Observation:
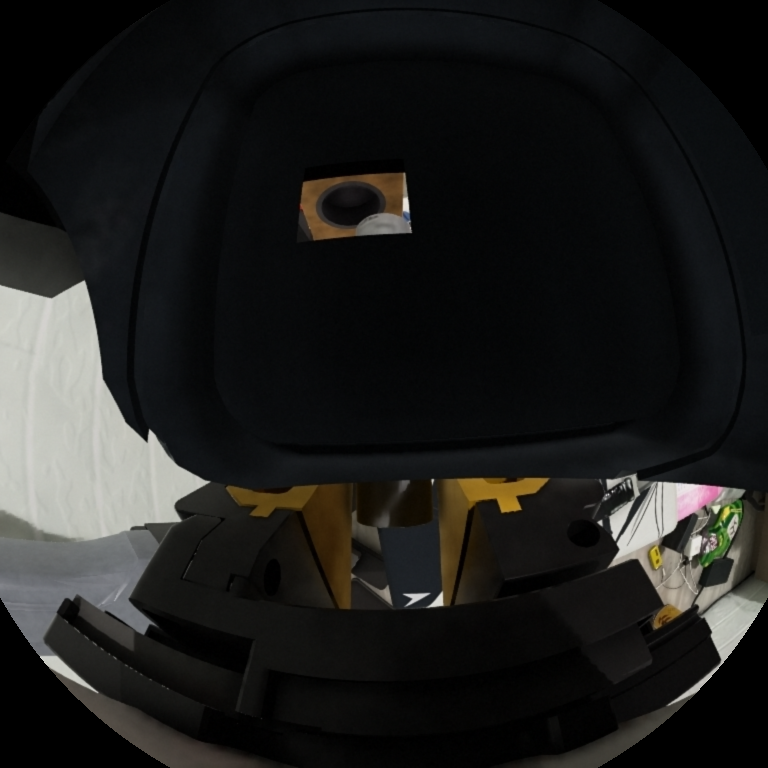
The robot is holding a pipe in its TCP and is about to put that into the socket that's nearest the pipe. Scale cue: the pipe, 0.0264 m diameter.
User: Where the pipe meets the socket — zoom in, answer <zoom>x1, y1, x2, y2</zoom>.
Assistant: <zoom>270, 70, 490, 290</zoom>
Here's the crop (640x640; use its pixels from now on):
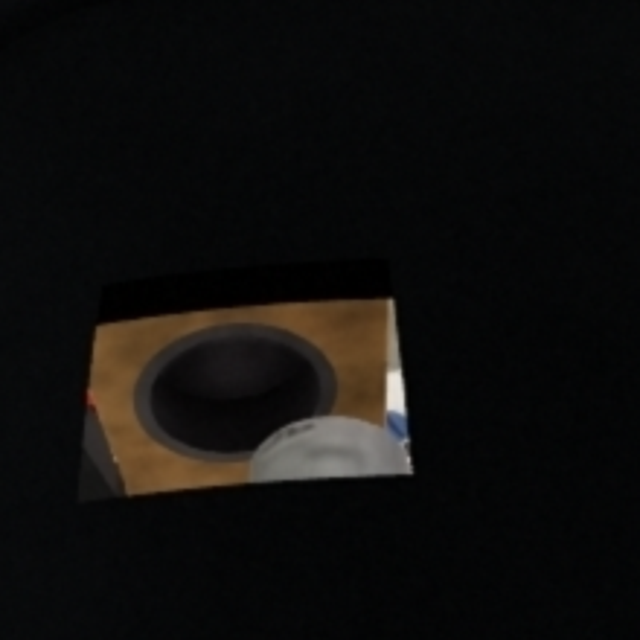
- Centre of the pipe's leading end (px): [329, 473]
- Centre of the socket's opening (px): [235, 398]
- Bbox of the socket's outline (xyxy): [150, 336, 321, 452]
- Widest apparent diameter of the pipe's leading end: 160 px
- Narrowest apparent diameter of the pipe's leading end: 109 px
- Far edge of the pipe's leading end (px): [332, 524]
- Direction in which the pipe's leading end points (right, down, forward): [-0.03, -0.96, 0.28]
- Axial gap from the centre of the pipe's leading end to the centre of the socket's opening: 22 mm
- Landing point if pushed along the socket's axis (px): [315, 385]
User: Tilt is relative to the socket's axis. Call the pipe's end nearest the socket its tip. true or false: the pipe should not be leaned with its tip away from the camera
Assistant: true
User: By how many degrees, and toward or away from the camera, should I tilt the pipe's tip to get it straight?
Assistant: 5 degrees, toward the camera.
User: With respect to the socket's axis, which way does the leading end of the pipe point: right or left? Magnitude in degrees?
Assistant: Right, 5°
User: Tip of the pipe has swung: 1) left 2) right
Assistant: 2
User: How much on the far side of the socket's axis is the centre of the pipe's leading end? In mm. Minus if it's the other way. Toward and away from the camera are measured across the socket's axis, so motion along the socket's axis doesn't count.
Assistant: -1
